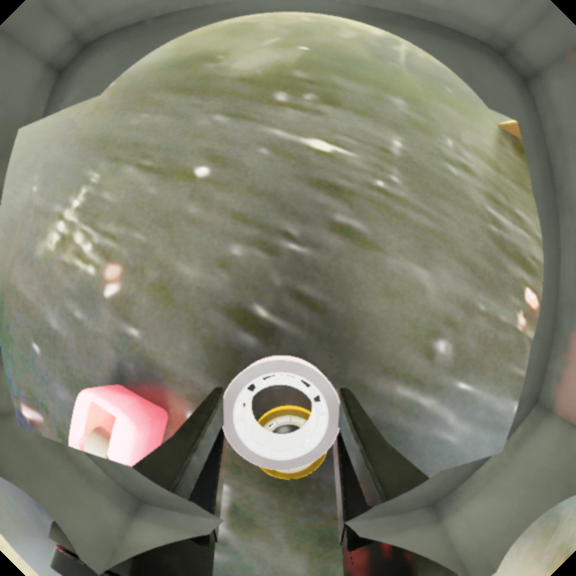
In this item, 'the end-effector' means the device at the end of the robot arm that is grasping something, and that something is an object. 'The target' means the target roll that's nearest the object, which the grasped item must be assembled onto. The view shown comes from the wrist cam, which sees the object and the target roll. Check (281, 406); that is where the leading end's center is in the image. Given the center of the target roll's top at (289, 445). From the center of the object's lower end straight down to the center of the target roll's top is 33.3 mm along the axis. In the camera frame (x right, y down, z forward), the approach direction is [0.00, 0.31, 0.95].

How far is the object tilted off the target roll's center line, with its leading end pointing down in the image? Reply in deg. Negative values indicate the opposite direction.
-8
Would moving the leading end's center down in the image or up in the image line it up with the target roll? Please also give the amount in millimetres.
Down, 26.2 mm
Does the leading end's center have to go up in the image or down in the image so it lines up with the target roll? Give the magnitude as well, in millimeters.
Down, 26.2 mm
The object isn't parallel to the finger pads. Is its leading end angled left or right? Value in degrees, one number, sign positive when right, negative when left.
0
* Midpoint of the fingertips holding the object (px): (281, 398)
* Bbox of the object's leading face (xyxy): [230, 355, 333, 452]
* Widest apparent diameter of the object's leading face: 104 px
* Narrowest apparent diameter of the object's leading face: 97 px
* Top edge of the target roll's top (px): (289, 407)
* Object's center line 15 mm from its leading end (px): (280, 416)
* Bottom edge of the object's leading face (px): (281, 452)
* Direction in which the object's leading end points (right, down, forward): [0.00, 0.18, 0.98]
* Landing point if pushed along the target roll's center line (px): (283, 399)
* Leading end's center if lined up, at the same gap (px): (289, 464)
